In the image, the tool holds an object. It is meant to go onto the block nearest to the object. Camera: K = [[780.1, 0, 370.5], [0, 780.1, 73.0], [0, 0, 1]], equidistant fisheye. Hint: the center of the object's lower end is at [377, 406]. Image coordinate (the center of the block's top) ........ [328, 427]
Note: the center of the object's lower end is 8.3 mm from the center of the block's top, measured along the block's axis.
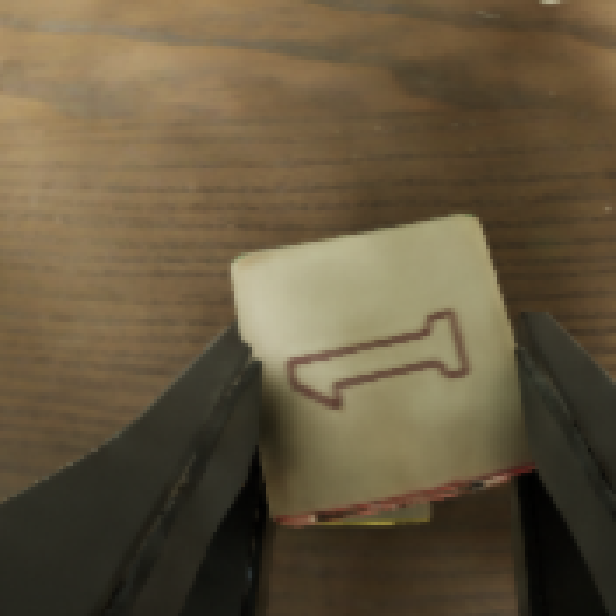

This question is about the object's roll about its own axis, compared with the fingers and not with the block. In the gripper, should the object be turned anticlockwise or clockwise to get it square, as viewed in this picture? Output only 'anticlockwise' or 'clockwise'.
clockwise

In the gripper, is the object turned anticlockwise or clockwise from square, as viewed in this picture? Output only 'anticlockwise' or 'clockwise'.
anticlockwise

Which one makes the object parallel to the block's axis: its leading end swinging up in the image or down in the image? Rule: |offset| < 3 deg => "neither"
up

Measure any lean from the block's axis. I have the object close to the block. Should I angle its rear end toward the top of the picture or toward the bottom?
Bottom

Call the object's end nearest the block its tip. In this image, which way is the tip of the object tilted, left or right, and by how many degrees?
Left, 2 degrees

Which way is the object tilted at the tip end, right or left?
Left

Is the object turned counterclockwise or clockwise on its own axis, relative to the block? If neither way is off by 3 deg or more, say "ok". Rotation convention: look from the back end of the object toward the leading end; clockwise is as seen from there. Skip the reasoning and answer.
counterclockwise

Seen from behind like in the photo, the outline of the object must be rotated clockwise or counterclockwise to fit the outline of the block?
clockwise

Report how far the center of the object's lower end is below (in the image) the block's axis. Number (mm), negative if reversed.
-2.5

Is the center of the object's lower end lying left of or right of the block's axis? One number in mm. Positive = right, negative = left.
7.4

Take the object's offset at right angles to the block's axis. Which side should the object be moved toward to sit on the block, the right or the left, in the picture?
left
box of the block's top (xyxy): [234, 328, 429, 524]
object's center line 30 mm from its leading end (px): [384, 358]
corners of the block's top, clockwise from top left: [235, 331], [420, 328], [429, 522], [234, 524]
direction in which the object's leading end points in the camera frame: [-0.02, 0.57, 0.82]
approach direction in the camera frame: [0.02, 0.50, 0.87]
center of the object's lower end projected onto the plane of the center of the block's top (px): [377, 411]
